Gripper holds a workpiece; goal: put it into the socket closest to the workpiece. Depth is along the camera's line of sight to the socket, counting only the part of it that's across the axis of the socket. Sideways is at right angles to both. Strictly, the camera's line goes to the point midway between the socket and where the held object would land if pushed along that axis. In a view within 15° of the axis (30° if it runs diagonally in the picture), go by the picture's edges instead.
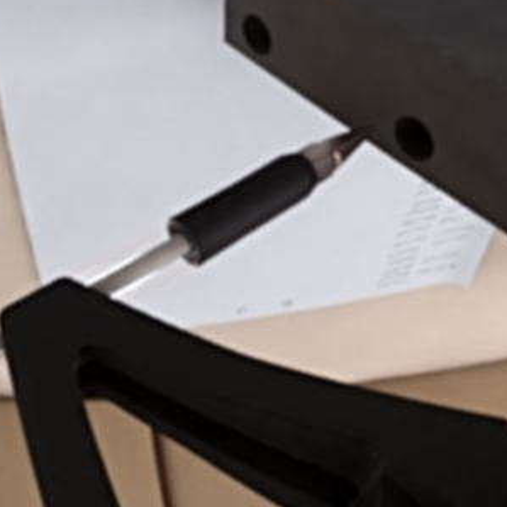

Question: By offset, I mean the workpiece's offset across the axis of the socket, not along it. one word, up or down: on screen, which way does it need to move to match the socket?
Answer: down
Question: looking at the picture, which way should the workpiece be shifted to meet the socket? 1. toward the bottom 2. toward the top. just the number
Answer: 1
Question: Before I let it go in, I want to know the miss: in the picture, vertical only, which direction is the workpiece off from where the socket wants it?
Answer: Up
